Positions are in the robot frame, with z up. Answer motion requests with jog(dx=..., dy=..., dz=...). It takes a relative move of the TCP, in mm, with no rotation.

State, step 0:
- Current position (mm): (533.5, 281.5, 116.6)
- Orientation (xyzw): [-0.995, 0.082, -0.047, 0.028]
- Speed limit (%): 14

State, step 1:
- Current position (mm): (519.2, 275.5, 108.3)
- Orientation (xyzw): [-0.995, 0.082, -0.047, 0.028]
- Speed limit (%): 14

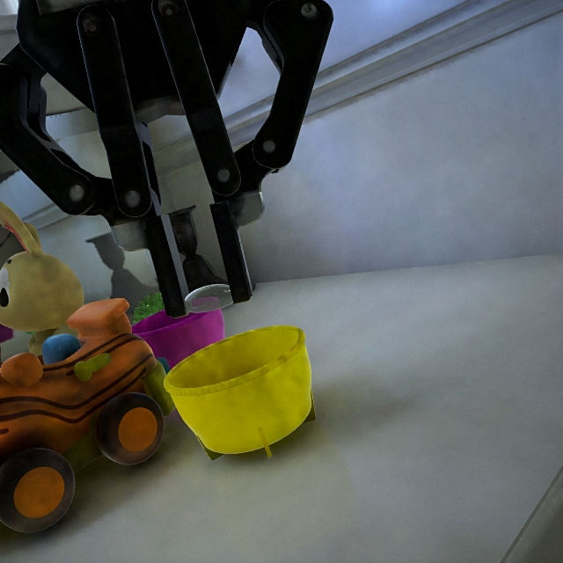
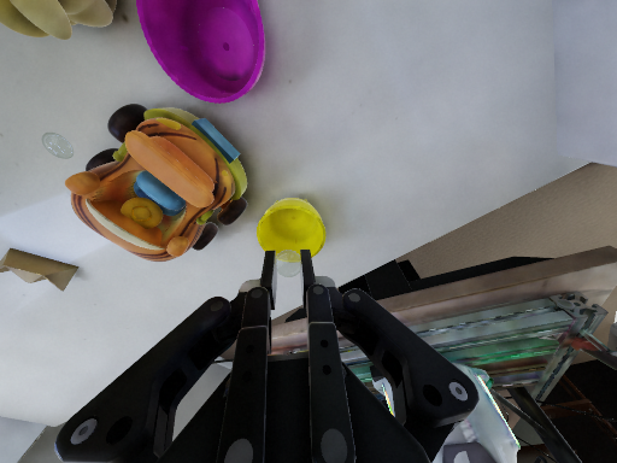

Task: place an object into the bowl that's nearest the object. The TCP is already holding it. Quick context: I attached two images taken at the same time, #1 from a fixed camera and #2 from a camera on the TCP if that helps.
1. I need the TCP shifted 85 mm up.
jog(dx=0.0, dy=0.0, dz=85.0)
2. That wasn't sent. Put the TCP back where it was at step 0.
jog(dx=14.3, dy=6.0, dz=8.3)
